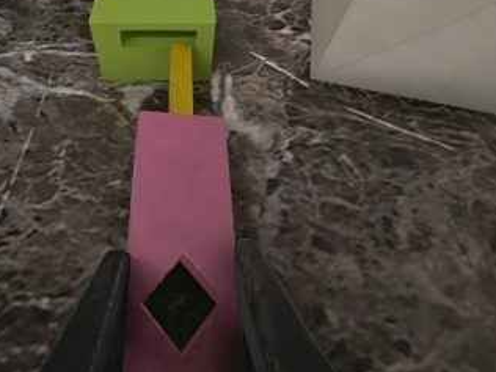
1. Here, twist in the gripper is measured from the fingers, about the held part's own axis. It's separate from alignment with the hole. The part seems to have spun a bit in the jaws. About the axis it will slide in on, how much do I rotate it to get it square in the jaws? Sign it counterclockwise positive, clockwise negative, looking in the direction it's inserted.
12°
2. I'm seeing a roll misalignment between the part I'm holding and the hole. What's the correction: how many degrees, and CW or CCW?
11° CCW
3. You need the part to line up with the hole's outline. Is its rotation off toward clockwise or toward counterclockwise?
It's off toward clockwise.
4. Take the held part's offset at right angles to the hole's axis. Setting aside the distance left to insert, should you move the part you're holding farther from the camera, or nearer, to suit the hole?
Nearer
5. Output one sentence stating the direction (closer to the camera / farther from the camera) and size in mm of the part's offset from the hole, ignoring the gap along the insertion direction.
The part is 2 mm farther from the camera.
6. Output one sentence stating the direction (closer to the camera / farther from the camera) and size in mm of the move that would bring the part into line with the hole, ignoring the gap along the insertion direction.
Move it 2 mm closer to the camera.
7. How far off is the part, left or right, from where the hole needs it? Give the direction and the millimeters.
8 mm right
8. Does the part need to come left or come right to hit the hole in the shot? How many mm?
Left, 8 mm
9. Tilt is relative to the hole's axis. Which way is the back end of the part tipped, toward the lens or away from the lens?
Away from the lens
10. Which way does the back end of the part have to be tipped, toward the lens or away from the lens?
Toward the lens
